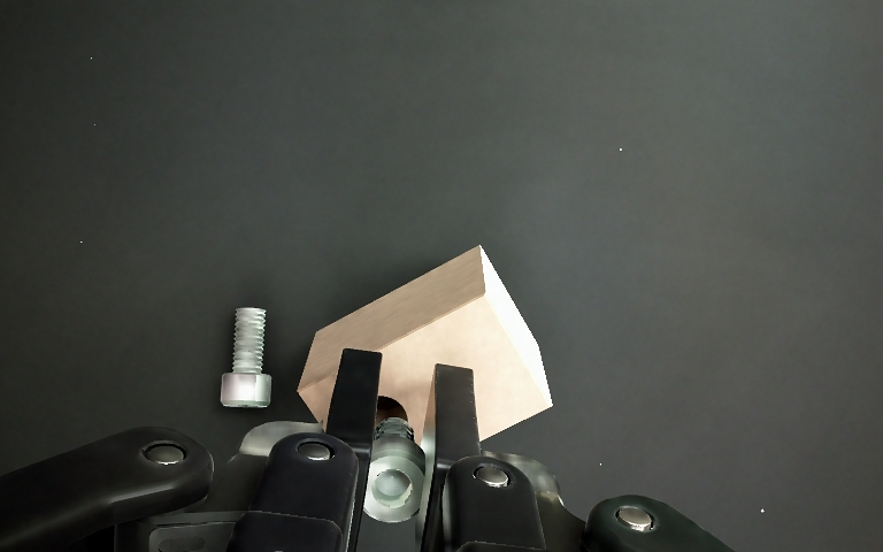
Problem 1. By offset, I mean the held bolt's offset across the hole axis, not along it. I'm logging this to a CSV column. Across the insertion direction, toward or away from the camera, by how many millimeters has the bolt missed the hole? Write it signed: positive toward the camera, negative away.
2.1
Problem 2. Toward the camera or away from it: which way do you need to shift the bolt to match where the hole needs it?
Away
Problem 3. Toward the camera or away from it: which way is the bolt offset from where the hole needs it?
Toward
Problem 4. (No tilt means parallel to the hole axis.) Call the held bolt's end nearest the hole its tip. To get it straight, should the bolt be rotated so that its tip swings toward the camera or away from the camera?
Toward the camera
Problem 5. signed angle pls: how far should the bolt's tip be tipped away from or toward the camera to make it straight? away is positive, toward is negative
-11°
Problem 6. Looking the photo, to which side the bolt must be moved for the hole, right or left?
Left
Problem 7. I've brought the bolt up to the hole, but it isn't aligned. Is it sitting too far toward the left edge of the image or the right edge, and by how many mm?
The right edge, 3.0 mm
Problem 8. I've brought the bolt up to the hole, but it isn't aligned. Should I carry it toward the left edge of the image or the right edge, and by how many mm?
The left edge, 3.0 mm
